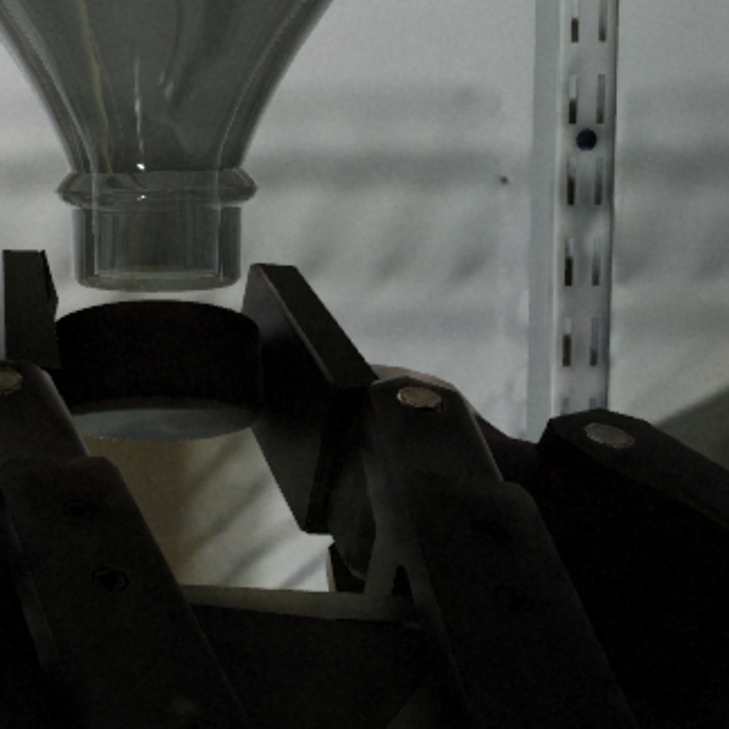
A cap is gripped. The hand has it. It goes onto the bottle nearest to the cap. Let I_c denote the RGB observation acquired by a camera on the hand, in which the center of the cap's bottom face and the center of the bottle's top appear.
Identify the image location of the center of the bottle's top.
(154, 282)
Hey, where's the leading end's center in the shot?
(152, 333)
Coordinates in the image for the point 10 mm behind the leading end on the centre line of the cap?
(154, 401)
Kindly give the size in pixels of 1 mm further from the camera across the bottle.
0.8
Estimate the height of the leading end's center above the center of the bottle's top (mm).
7.0 mm
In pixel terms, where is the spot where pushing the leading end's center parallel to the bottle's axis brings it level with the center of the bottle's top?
(152, 285)
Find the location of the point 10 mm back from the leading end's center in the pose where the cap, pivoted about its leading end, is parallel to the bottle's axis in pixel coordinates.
(152, 401)
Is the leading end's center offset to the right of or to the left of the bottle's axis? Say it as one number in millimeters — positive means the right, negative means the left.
-0.4
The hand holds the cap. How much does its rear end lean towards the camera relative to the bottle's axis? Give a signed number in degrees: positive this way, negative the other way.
27
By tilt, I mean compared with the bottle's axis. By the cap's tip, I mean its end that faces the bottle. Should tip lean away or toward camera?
toward
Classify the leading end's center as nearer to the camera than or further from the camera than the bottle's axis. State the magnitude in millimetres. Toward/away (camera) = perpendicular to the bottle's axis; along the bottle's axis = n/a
Hard to tell from this view: probably between 13.0 mm nearer and 1.0 mm nearer. A closer look or another angle would help.
